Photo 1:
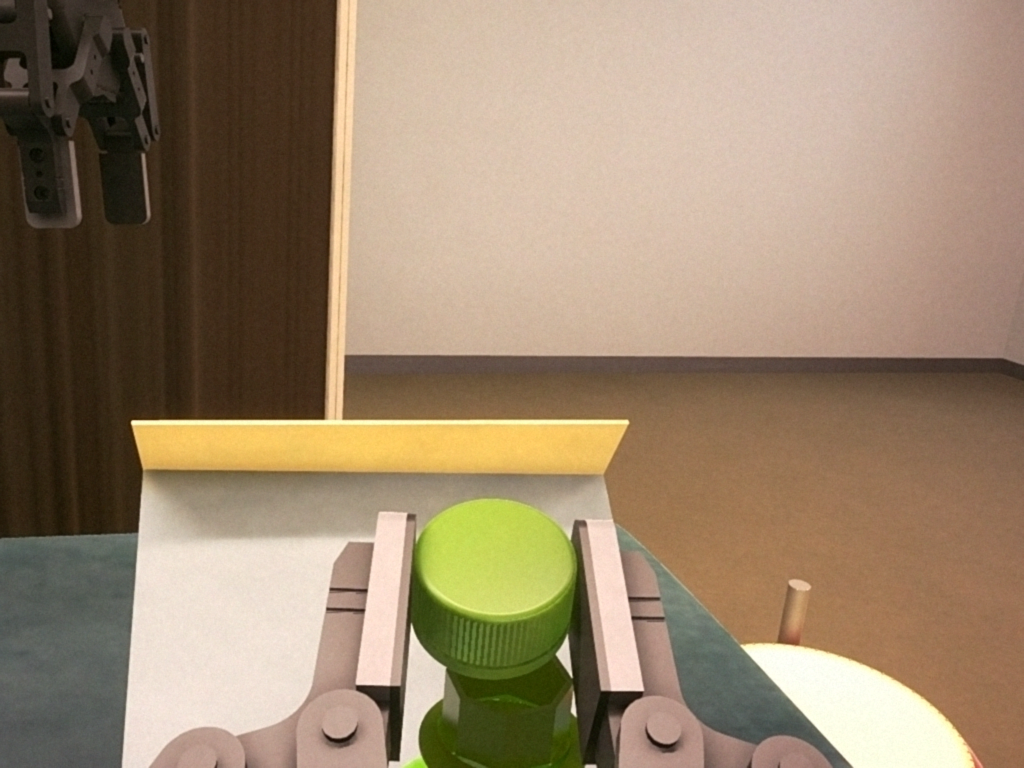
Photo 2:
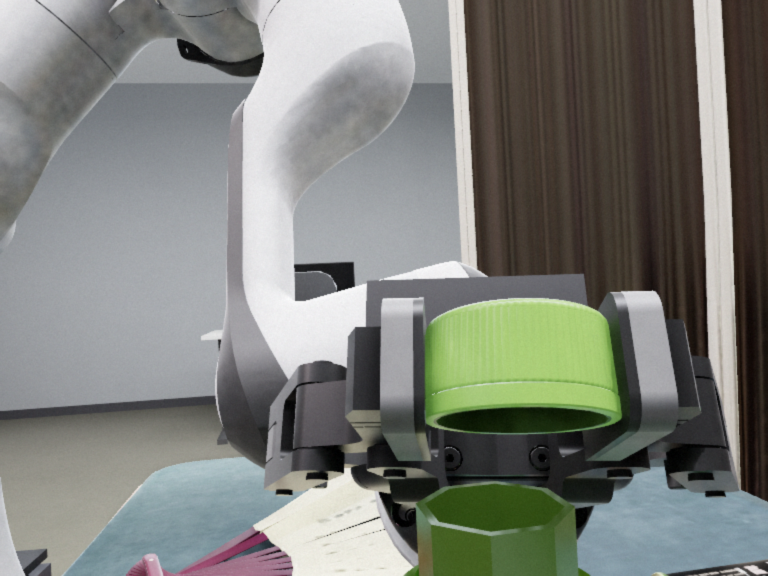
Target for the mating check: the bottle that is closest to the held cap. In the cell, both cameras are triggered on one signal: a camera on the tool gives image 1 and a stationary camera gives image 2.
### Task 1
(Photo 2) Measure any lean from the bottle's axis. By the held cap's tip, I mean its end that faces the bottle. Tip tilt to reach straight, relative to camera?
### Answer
21° away from the camera.
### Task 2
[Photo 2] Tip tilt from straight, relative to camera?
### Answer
21° toward the camera.
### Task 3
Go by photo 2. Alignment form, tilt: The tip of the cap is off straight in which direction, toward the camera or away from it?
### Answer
The tip is off straight by 21° toward the camera.
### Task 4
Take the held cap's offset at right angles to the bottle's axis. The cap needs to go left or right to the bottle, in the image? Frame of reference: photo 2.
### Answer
Left
